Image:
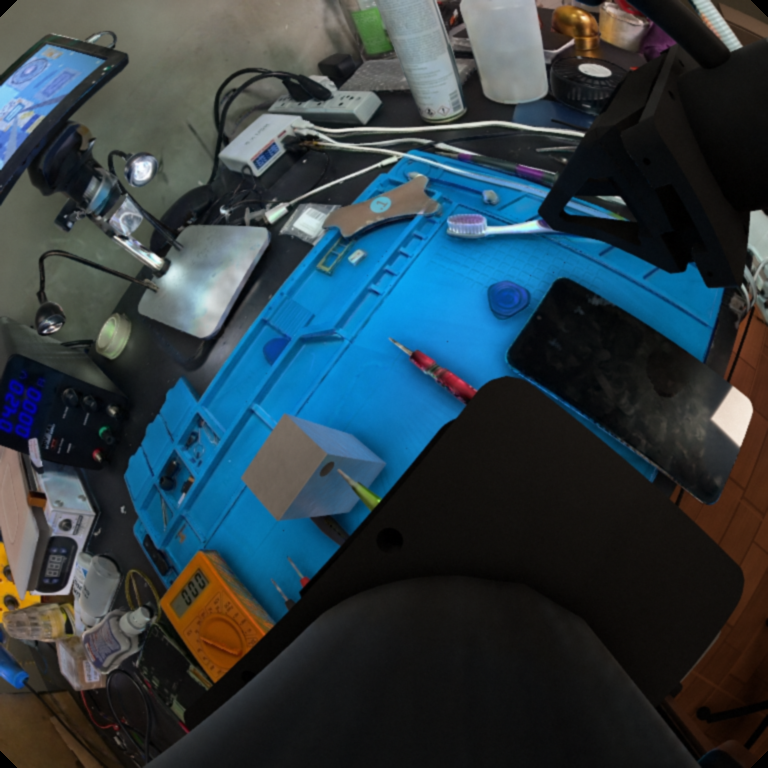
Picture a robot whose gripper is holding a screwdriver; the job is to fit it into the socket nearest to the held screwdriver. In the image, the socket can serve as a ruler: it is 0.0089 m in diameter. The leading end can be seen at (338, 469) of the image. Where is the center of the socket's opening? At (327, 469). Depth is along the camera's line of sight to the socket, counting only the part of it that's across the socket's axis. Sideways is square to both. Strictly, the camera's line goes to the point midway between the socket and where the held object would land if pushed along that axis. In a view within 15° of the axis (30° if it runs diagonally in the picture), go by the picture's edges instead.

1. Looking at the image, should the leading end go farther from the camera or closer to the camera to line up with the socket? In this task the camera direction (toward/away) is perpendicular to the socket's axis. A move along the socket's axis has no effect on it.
closer

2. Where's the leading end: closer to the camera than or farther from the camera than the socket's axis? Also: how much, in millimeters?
farther, 3 mm

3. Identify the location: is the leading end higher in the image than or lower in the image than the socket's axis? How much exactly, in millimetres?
higher, 3 mm

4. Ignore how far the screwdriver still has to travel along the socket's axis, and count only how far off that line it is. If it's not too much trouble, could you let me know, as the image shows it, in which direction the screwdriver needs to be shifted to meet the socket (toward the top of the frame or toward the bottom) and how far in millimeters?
Toward the bottom of the frame, 3 mm
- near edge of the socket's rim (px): (324, 466)
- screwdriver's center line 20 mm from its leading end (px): (369, 499)
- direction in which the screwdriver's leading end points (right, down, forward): [-0.72, -0.55, 0.42]
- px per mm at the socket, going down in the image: 2.2
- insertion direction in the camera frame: [-0.73, -0.53, 0.43]
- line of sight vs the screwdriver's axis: 68°
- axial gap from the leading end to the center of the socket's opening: 3 mm
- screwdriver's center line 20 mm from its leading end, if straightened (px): (370, 498)
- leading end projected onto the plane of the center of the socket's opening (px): (333, 465)
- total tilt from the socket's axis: 1°
